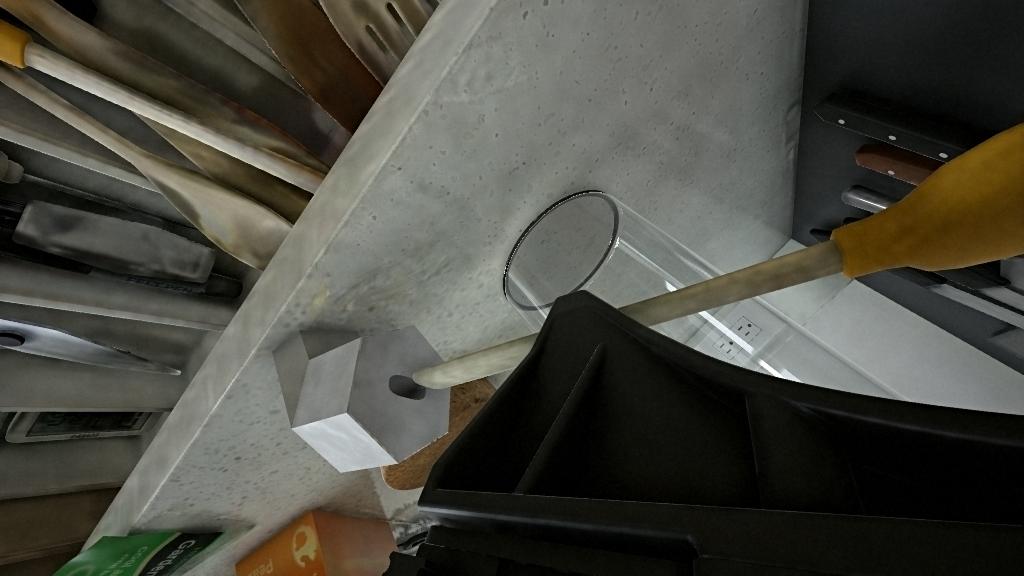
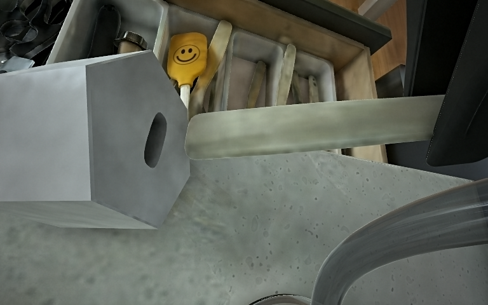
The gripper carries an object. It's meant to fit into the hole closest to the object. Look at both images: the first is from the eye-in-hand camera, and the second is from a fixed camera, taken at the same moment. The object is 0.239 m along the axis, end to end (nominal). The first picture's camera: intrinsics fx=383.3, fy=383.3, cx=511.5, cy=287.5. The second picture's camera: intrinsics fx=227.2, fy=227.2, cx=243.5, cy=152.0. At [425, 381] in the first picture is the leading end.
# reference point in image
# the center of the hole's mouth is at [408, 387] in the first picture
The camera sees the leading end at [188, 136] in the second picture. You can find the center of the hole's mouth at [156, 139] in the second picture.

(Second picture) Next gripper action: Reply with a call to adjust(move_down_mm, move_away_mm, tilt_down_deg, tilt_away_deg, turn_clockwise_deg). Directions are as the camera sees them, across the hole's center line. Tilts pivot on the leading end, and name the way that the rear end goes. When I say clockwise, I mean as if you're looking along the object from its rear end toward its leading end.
adjust(0.1, -0.4, 1, 0, 0)
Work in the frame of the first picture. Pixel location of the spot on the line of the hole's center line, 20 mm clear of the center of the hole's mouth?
[438, 378]
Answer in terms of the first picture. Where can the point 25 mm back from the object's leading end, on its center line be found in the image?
[466, 368]
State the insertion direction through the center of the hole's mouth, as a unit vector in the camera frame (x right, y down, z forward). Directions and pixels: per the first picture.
[-0.80, 0.33, 0.50]
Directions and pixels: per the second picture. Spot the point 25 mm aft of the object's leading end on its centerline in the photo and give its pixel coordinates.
[260, 130]
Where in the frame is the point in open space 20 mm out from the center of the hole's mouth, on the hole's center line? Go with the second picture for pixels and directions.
[210, 135]
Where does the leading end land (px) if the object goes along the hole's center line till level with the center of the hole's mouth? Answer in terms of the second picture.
[157, 138]
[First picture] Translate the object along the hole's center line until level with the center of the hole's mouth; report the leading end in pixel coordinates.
[407, 386]
